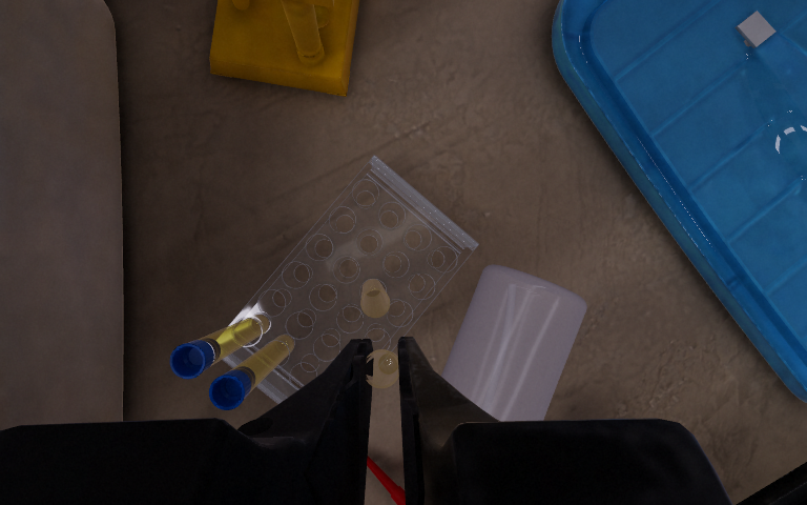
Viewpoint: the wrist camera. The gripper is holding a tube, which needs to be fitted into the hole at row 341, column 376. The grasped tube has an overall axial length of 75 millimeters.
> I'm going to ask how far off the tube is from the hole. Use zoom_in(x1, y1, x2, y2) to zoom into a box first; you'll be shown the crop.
zoom_in(310, 300, 440, 430)
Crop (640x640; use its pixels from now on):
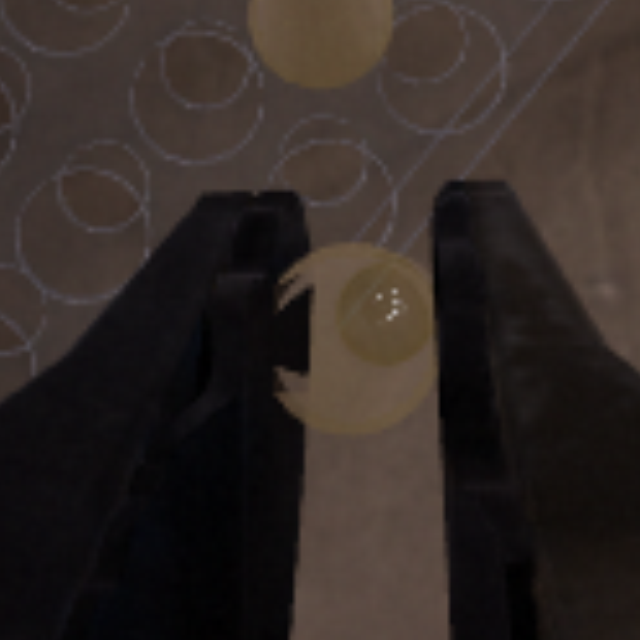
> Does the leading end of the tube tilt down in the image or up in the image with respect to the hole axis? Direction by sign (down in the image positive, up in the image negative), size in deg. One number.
13
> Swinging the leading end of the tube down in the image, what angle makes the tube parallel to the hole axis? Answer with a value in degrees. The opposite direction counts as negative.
-13
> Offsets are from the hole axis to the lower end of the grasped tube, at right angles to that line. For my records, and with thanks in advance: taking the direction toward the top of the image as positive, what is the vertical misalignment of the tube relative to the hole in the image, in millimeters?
-9 mm
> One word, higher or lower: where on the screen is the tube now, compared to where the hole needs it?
lower
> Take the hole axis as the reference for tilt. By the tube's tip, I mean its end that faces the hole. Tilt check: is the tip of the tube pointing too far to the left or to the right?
right
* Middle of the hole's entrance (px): (329, 206)
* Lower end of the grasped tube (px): (387, 312)
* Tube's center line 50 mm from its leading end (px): (367, 326)
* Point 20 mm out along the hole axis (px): (335, 248)
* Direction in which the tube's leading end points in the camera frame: [0.00, 0.24, 0.97]
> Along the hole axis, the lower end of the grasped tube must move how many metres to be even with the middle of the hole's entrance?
Unclear when looking along the axis: roughly 0.007 to 0.029 m. A side view would help.
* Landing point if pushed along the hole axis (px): (381, 285)
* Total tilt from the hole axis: 14 degrees
